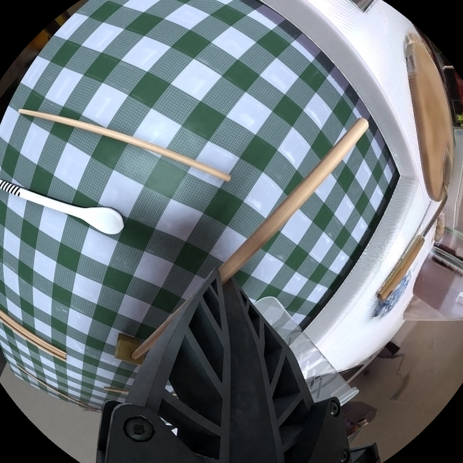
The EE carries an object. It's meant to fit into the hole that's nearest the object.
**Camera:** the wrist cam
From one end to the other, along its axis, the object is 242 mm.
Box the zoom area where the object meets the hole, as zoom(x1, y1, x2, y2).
zoom(90, 310, 190, 410)
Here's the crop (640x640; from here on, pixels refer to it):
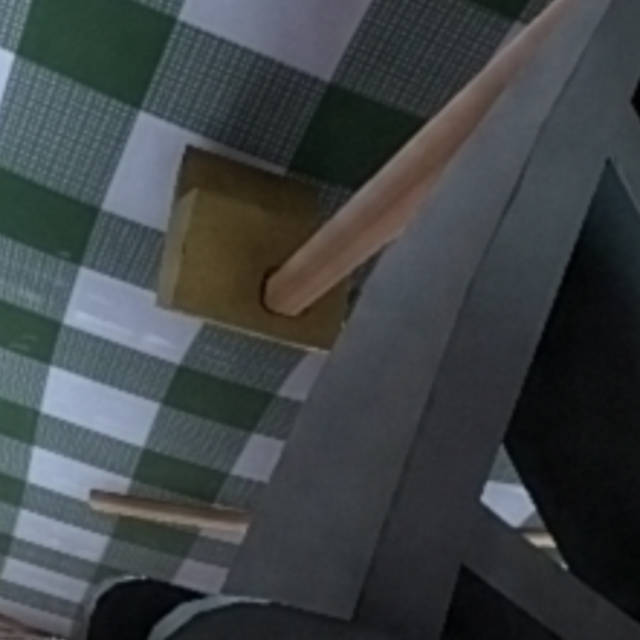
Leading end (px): (281, 297)
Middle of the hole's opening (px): (286, 292)
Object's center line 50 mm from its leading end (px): (358, 230)
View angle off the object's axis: 17 degrees
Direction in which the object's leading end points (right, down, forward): [-0.59, 0.68, 0.43]
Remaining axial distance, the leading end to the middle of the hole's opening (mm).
Hard to tell when looking along the axis: probably 0 to 11 mm. A side view would settle it.
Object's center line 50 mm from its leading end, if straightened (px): (345, 296)
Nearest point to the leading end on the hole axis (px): (289, 292)
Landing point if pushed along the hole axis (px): (278, 297)
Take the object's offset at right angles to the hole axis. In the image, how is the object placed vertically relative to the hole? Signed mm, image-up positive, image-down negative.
-1.2 mm
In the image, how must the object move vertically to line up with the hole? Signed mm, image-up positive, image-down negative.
+1.2 mm
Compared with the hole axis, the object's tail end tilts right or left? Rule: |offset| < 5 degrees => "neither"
neither
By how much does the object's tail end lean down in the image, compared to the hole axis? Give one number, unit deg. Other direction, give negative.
-11
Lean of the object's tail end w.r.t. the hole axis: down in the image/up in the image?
Up
